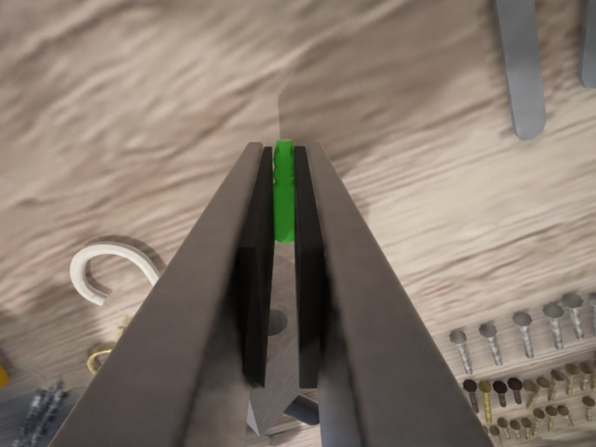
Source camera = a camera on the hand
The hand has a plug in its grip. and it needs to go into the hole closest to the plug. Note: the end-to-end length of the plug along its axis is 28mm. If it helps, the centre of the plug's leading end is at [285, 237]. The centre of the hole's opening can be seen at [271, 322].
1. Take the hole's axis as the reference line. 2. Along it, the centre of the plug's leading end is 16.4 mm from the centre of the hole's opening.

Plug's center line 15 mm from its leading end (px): [284, 188]
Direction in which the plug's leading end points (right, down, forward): [0.00, 0.91, 0.41]
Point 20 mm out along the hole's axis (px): [262, 267]
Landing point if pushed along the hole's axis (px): [290, 279]
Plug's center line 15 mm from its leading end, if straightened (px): [280, 192]

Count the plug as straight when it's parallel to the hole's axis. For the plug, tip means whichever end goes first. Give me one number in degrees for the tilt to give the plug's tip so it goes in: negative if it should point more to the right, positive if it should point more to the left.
-5°

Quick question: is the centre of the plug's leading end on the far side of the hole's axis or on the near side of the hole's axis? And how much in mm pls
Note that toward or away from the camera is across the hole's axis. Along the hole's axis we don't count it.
16.0 mm to the far side

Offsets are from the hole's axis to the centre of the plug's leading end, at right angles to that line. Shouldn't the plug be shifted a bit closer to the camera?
Yes

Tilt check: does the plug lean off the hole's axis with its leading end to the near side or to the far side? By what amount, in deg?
8° to the near side

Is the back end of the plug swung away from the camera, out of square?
Yes
